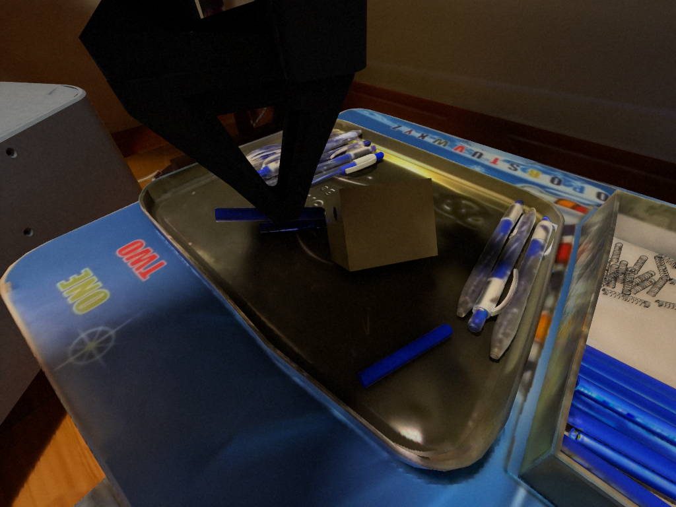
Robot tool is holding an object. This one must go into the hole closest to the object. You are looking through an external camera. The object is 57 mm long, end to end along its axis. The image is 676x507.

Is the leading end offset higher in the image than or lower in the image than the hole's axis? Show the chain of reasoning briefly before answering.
Leading end at (324, 213), hole at (335, 213)
Gap along the axis ≈ 3.8 mm
Pushed straight in, it lands at (331, 212)
Its miss has a component of 2.3 px up in the image
Scale that way ≈ 1.82 px/mm
Offset = 2.3 / 1.82 = 1.3 mm
So: Higher

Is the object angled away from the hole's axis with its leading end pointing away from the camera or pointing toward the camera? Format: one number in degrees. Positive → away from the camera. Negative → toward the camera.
6
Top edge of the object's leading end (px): (324, 207)
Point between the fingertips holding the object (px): (283, 215)
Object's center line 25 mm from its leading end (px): (280, 213)
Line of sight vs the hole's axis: 77°
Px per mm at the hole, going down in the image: 1.9
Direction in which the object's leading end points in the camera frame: [0.94, -0.07, 0.33]
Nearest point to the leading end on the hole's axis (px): (328, 214)
